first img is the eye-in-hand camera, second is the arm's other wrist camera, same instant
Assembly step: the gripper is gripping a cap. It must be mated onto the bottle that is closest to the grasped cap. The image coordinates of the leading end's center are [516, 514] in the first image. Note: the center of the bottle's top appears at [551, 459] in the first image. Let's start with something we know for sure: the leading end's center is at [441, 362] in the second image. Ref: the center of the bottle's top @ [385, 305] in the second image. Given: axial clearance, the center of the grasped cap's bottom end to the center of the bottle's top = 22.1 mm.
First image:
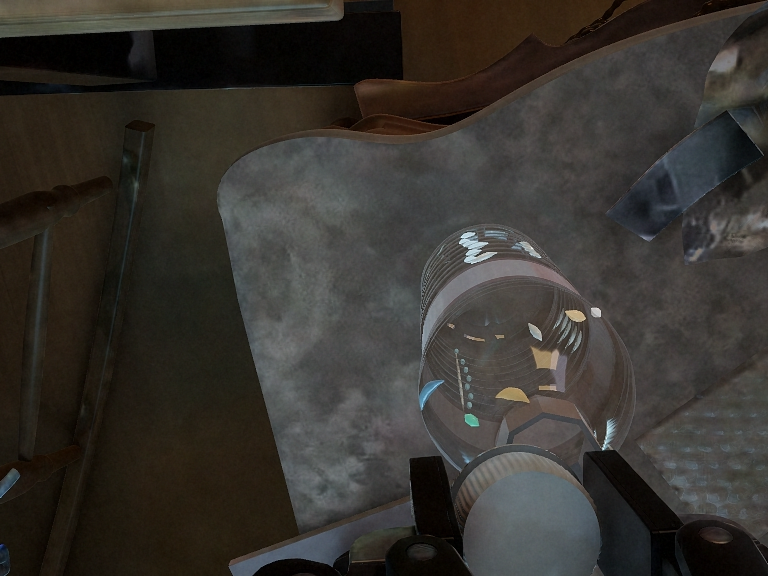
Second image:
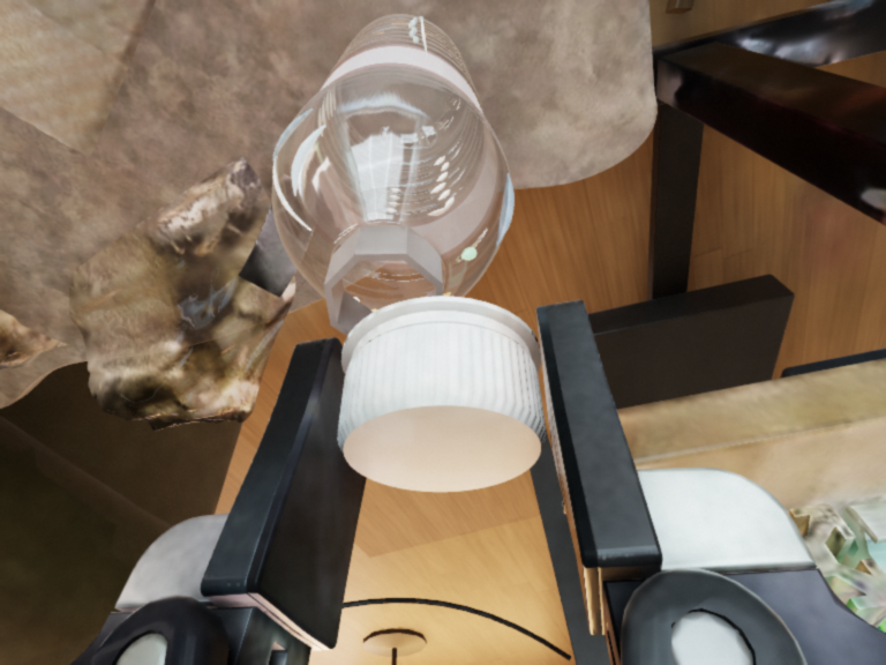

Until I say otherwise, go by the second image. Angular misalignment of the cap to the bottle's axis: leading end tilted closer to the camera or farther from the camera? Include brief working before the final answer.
If it were straight, the cap would be seen about 42° from end-on
It's seen about 54° from end-on
Its back end leans 54 - 42 = 12° farther from the camera, so its leading end points closer to the camera
Answer: closer
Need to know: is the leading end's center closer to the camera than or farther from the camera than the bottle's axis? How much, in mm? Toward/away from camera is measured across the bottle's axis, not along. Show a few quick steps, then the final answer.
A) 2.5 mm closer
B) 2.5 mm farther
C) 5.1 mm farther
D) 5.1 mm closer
The second image: leading end at [441, 362], bottle at [385, 305]
The first image: leading end at [516, 514], bottle at [551, 459]
Let g be the gap along the axis, d the offset away from the second image's camera, and s the offset to the right in the second image
s ≈ 10.0 mm
In the second image it looks 8.0 mm out along the axis: 0.58 g + 0.81 d - 0.07 s = 8.0
In the first image it looks 8.5 mm out along the axis: 0.45 g - 0.73 d - 0.52 s = 8.5
Solving: g = 22.1 mm, d = -5.1 mm
Answer: D
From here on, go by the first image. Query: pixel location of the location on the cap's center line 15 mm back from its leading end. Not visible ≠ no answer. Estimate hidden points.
[531, 538]
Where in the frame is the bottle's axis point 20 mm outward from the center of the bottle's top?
[566, 500]
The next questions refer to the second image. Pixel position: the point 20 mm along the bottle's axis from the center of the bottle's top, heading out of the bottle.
[378, 375]
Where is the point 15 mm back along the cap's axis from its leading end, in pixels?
[442, 451]
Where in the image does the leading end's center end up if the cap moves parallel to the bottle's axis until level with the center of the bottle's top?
[436, 284]
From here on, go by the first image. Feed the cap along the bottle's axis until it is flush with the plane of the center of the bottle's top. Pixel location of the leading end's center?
[505, 468]
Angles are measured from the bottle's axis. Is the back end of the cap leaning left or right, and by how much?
Right, 7°
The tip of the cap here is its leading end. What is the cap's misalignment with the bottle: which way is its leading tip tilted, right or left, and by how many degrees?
Left, 7 degrees
